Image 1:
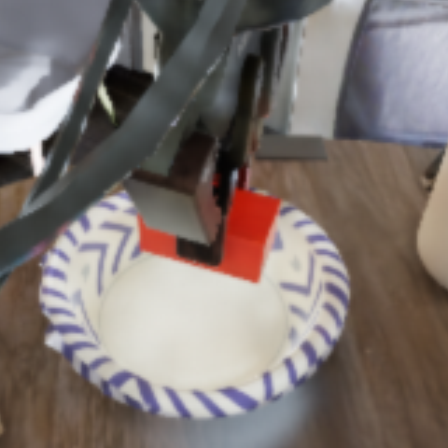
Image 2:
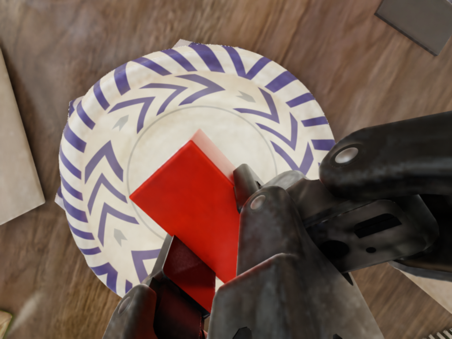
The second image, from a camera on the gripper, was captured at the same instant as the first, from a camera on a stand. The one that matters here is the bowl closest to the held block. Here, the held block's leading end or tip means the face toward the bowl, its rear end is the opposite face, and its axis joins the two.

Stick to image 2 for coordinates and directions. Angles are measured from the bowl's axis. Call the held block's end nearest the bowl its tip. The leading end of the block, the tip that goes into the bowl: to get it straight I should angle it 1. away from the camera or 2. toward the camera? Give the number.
1

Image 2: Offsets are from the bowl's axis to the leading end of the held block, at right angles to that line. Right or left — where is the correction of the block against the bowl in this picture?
Left

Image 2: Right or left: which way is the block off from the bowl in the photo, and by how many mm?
Right, 8.2 mm

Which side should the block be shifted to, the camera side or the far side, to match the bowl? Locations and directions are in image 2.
The far side, 6.5 mm.
